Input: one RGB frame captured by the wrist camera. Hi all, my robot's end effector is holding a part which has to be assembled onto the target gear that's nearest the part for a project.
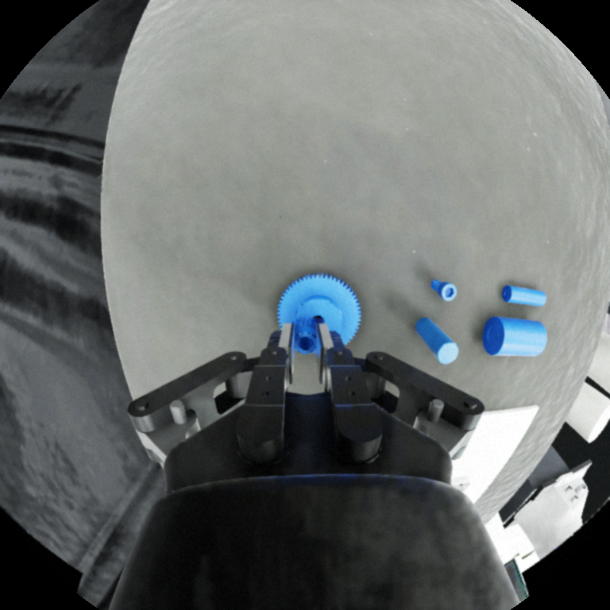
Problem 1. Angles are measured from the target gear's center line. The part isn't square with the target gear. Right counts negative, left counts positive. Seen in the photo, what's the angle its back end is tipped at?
-7°
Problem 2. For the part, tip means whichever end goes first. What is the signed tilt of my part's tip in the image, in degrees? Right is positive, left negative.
-7°
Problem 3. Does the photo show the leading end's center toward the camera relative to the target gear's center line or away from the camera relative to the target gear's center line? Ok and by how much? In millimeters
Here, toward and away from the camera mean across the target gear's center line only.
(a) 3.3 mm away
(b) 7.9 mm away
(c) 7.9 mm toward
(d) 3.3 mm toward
b
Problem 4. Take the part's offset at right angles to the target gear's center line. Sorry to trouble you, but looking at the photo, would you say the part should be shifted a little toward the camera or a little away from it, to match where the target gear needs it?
toward
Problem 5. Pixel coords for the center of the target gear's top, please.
(318, 321)
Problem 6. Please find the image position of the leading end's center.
(304, 330)
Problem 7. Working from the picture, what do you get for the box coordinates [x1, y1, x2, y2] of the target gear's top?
[294, 298, 341, 343]
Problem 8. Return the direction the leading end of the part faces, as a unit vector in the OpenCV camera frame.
[-0.03, -0.29, 0.96]
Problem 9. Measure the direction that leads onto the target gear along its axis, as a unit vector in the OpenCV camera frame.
[0.10, -0.28, 0.96]
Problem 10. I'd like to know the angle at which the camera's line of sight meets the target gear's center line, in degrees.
20°
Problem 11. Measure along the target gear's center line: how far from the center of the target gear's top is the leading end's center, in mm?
2.6 mm
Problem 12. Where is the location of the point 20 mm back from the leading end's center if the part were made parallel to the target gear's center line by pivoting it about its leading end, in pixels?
(301, 343)
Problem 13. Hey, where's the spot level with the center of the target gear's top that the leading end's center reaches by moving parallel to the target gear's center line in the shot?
(304, 329)
